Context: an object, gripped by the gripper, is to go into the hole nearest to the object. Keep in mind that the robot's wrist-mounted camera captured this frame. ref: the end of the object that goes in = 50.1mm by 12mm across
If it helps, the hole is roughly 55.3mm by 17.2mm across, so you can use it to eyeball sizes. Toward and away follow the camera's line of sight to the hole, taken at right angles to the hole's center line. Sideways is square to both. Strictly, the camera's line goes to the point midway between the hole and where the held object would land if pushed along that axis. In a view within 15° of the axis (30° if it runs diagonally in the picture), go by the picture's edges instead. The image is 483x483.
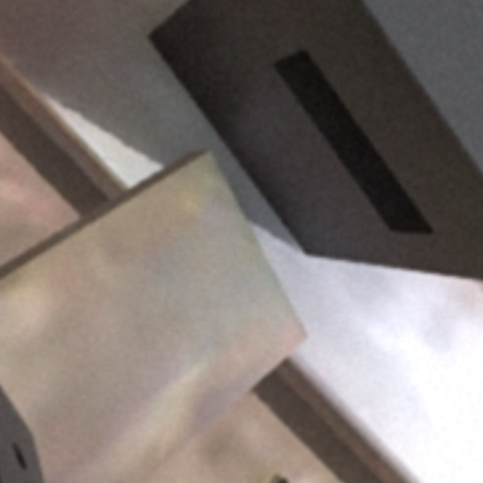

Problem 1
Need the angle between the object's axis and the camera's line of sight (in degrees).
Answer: 67 degrees
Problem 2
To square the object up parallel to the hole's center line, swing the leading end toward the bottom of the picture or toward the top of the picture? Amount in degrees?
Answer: Up, 6 degrees
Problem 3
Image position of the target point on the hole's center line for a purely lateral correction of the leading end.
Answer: [254, 237]
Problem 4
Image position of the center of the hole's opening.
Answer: [350, 145]
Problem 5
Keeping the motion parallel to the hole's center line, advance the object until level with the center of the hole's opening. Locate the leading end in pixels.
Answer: [341, 153]
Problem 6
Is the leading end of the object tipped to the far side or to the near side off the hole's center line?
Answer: Far side
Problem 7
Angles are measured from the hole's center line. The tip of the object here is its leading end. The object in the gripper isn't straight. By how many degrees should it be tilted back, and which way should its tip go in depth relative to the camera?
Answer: 6°, tip toward the camera
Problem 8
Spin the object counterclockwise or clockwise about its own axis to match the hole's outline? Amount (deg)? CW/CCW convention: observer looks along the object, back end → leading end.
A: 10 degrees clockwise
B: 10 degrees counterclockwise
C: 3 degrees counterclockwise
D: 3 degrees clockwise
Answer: C
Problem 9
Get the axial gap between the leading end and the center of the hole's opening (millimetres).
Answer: 34.7 mm
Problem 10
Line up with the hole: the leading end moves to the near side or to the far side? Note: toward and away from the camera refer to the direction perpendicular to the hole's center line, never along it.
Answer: Near side
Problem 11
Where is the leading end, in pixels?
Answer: [247, 242]
